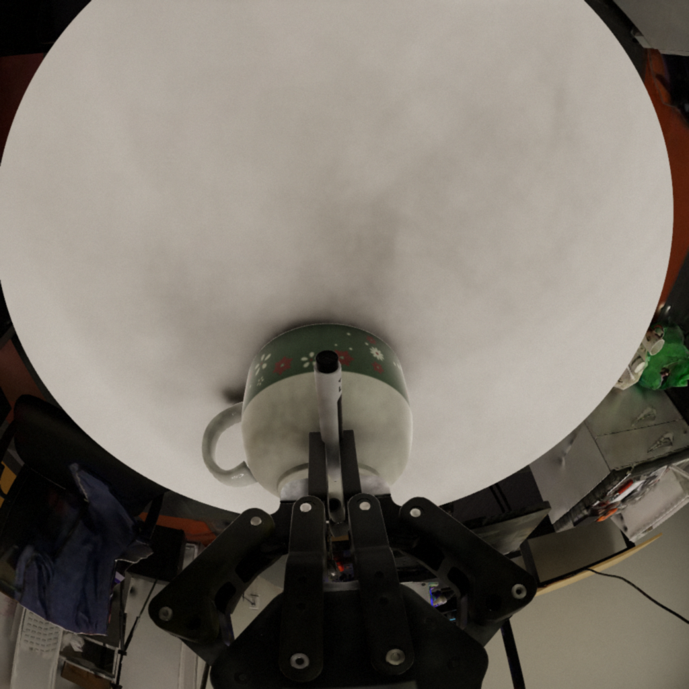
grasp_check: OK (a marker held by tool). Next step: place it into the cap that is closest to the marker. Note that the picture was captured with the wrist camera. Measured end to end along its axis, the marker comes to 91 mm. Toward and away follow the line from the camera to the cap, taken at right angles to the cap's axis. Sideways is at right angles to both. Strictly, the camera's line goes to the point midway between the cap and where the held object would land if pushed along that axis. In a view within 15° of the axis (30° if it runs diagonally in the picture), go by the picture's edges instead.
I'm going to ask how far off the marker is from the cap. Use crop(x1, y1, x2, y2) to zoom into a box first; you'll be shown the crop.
crop(290, 450, 390, 550)
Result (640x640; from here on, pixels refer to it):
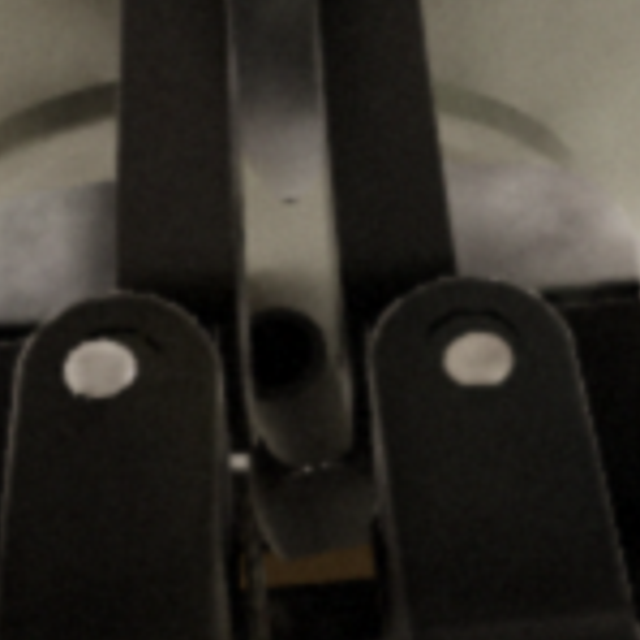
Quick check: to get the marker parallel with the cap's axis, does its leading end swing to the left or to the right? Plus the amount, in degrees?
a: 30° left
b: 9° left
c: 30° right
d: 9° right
d
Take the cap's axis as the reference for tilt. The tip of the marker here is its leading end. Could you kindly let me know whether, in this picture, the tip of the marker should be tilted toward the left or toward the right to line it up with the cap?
The tip should be tilted toward the right.
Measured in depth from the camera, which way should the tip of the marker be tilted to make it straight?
Toward the camera
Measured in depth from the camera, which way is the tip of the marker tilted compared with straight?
Away from the camera
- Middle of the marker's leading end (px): (289, 201)
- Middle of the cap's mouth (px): (274, 353)
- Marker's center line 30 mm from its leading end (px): (276, 15)
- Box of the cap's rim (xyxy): [236, 318, 312, 387]
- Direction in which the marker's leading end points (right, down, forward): [0.01, 0.77, 0.63]
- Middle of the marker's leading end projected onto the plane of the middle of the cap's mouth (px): (345, 328)
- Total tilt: 9°
